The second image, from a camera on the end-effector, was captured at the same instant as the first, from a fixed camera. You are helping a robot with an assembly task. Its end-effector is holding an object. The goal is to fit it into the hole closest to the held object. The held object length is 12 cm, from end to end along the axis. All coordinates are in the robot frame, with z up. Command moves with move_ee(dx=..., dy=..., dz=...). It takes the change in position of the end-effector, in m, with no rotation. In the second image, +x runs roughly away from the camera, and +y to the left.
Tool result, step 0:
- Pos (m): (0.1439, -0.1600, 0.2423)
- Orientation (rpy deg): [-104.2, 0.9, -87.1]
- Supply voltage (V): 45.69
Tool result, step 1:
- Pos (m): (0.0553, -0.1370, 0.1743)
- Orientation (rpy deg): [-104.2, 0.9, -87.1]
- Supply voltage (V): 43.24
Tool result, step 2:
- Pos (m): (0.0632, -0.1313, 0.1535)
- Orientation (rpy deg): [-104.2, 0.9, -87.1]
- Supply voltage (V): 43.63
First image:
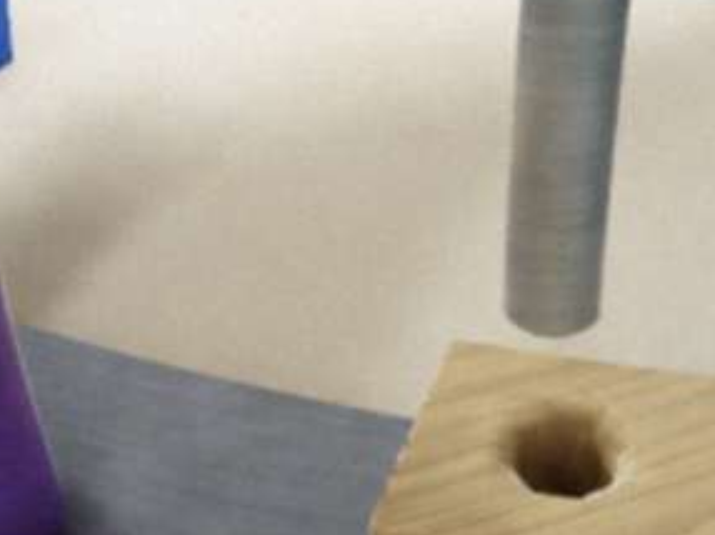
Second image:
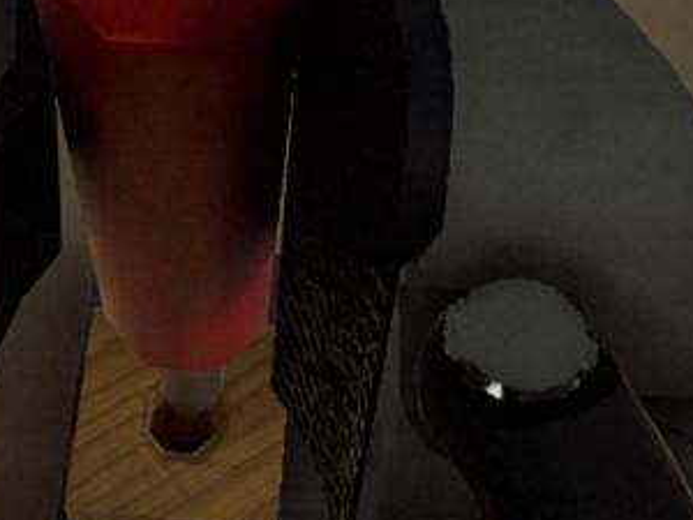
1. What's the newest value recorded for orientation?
[-104.2, 0.9, -87.1]
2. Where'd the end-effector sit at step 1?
(0.0553, -0.1370, 0.1743)
